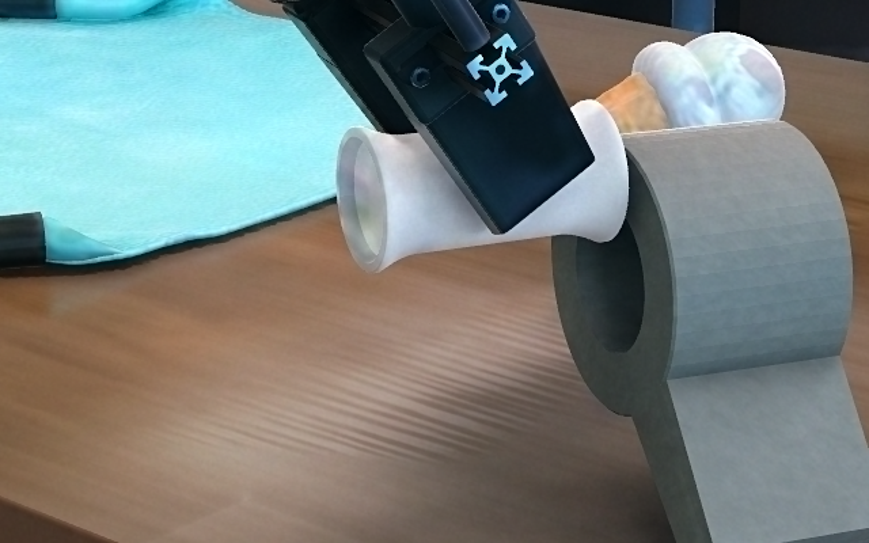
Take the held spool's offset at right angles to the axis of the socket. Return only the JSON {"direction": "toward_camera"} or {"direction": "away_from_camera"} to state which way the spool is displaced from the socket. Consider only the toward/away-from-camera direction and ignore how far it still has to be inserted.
{"direction": "toward_camera"}
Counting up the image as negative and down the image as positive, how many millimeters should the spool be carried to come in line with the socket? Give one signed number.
+22.1 mm
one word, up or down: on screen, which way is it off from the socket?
up
